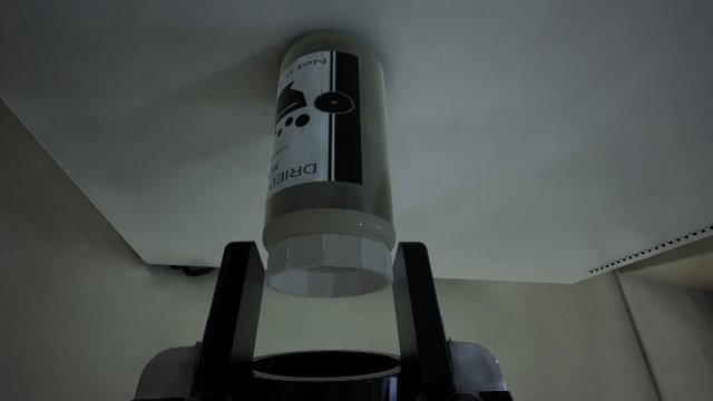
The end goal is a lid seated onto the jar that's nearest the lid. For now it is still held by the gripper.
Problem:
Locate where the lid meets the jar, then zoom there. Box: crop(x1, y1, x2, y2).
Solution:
crop(210, 141, 470, 401)
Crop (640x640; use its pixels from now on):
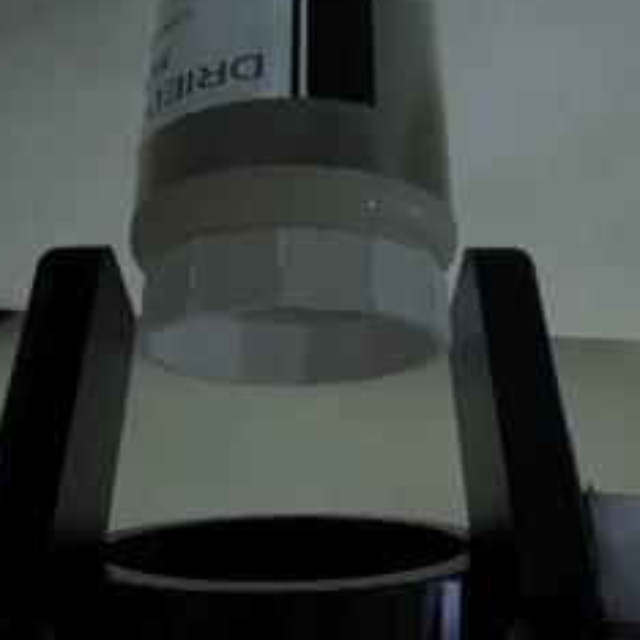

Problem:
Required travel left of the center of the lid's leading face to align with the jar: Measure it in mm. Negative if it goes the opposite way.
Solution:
0

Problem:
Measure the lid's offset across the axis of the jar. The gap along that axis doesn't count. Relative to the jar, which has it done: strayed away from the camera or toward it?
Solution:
toward

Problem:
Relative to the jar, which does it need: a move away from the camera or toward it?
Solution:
away

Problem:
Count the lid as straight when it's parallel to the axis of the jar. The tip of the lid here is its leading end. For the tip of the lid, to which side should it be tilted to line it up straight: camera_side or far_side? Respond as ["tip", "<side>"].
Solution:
["tip", "far_side"]

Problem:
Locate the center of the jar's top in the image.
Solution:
[294, 351]

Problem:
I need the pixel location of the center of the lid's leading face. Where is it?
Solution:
[287, 543]

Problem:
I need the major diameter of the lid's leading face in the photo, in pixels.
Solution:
446 px

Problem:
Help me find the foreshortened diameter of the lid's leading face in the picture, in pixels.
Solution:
79 px

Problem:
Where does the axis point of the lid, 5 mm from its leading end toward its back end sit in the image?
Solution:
[286, 596]

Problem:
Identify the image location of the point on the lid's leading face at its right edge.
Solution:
[500, 539]

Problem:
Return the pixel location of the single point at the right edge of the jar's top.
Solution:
[448, 351]

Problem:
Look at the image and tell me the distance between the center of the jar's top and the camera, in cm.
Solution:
11.1 cm

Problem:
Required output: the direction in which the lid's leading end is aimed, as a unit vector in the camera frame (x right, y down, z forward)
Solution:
[0.00, -0.96, 0.26]

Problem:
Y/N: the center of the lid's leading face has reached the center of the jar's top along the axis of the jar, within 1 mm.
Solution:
no

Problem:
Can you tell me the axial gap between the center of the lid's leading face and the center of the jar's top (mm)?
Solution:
22 mm

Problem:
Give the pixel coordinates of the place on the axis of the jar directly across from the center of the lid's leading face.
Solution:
[291, 548]

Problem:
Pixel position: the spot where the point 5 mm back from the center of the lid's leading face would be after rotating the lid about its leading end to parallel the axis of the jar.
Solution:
[286, 598]

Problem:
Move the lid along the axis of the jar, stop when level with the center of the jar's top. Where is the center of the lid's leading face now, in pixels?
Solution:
[291, 332]
